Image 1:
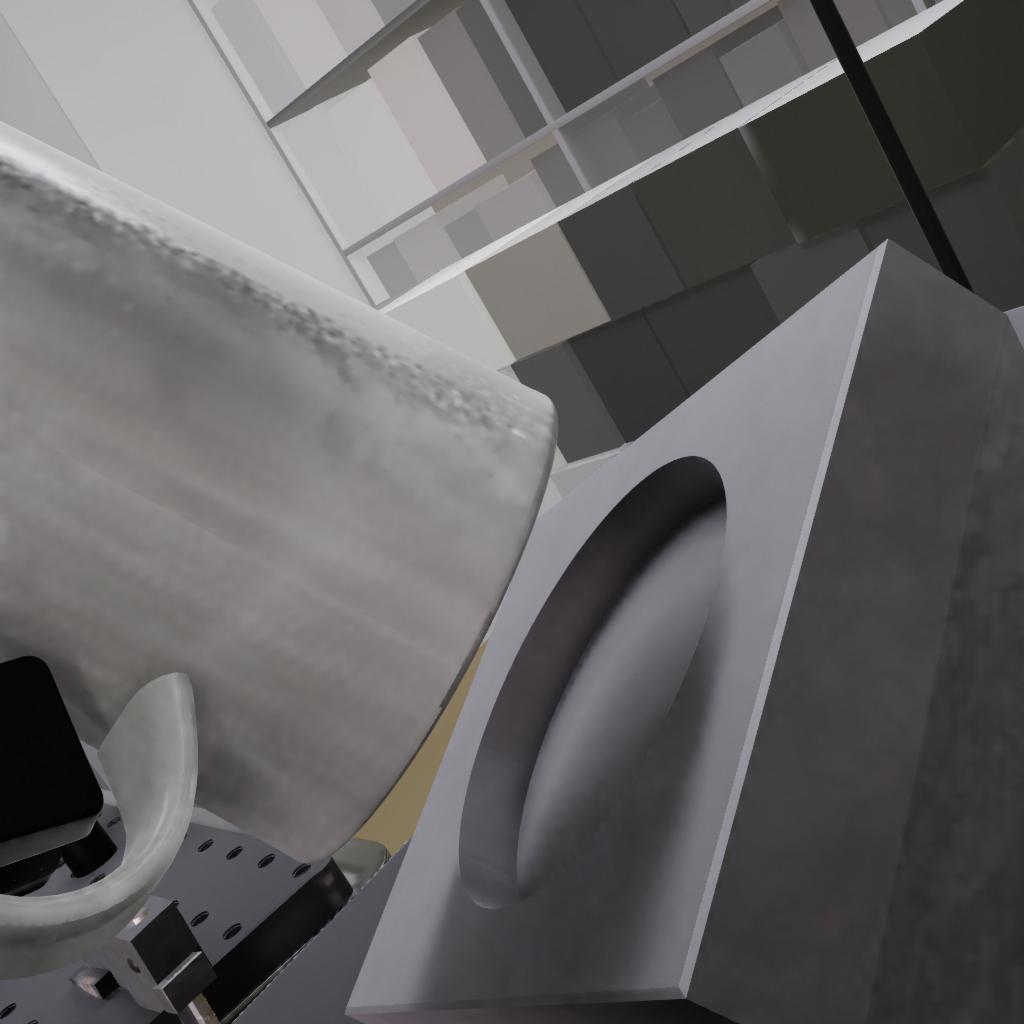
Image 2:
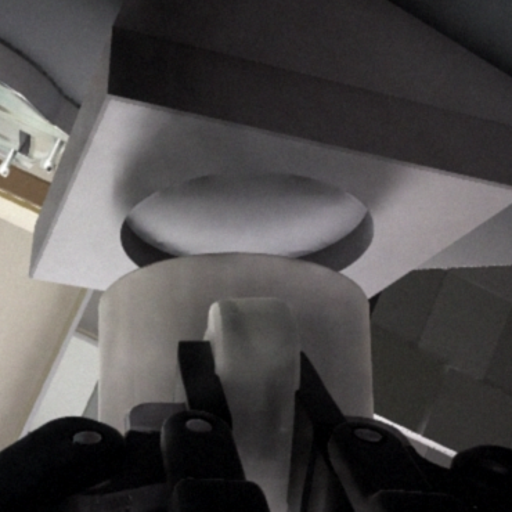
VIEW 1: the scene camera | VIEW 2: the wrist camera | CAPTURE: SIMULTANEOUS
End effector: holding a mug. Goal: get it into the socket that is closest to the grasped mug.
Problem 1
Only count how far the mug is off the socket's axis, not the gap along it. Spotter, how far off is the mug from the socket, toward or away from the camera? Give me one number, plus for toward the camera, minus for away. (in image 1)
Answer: +13.2 mm

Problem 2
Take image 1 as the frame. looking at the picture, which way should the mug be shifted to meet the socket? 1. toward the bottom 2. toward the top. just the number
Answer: 2

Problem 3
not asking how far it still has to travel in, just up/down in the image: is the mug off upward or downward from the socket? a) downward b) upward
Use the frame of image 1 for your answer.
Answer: a
